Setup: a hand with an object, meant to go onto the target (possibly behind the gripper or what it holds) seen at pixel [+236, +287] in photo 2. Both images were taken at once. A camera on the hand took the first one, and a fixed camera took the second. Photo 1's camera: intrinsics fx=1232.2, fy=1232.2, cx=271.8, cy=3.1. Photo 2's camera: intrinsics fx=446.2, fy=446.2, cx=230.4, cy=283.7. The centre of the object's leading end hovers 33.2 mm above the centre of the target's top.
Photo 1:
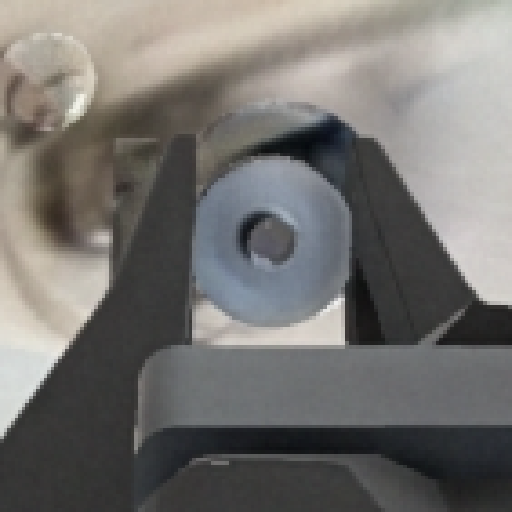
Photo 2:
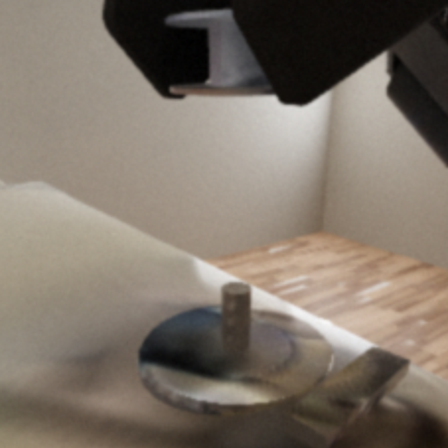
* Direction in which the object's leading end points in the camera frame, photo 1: [-0.07, 0.05, 1.00]
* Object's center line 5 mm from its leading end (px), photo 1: [270, 239]
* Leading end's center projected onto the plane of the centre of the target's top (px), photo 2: [242, 307]
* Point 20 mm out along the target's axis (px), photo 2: [238, 177]
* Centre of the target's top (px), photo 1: [286, 226]
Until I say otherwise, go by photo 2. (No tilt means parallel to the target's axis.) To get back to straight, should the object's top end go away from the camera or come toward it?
Away
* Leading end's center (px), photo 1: [268, 234]
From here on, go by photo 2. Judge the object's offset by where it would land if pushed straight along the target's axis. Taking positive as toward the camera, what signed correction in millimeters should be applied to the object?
-7.9 mm
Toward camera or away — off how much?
7.9 mm toward the camera.
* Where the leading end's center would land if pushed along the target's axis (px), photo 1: [249, 193]
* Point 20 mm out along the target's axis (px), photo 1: [301, 253]
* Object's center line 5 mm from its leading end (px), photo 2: [246, 49]
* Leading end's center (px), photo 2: [246, 90]
